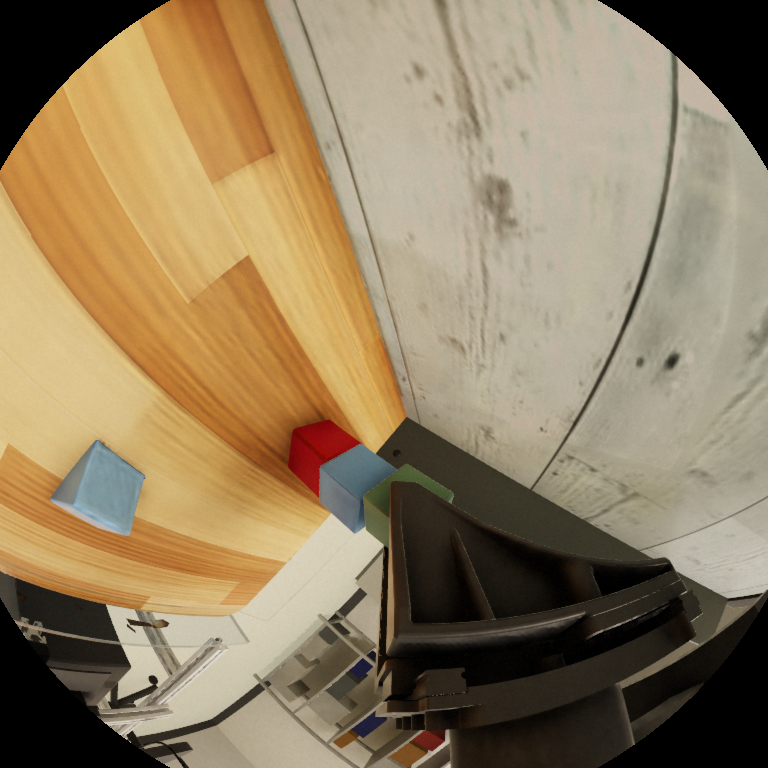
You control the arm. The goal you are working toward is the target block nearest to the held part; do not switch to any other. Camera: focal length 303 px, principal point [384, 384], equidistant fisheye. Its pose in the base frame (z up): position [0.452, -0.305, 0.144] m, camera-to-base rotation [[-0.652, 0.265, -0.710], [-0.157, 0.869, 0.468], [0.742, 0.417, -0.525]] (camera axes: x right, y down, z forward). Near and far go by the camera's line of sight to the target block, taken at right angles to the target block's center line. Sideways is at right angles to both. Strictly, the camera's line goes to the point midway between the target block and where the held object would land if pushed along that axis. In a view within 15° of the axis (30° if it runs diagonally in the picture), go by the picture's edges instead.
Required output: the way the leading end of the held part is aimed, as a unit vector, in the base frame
[-0.05, 0.08, -1.00]
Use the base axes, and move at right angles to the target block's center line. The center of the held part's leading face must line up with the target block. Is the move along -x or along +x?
+x
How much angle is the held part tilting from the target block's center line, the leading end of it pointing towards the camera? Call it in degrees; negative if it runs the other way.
-5.7
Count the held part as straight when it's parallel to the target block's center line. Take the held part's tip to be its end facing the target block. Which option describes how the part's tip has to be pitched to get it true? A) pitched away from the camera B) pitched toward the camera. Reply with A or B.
B
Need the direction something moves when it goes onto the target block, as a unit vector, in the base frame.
[0.00, 0.00, -1.00]
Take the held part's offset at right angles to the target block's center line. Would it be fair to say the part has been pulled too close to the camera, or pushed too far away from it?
pulled
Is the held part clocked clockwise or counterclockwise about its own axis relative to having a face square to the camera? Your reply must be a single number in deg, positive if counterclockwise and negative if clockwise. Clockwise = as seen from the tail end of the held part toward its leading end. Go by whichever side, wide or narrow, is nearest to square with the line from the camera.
-29.7
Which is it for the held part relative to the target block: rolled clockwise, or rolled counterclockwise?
Counterclockwise
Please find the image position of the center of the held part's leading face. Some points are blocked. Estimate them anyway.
[385, 497]
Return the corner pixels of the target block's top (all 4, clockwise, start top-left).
[360, 500], [401, 471], [391, 506], [354, 535]
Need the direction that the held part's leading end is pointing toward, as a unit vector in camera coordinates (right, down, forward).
[-0.72, -0.36, 0.60]
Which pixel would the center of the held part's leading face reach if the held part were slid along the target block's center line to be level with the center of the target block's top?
[382, 495]
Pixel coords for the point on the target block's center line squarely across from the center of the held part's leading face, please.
[380, 506]
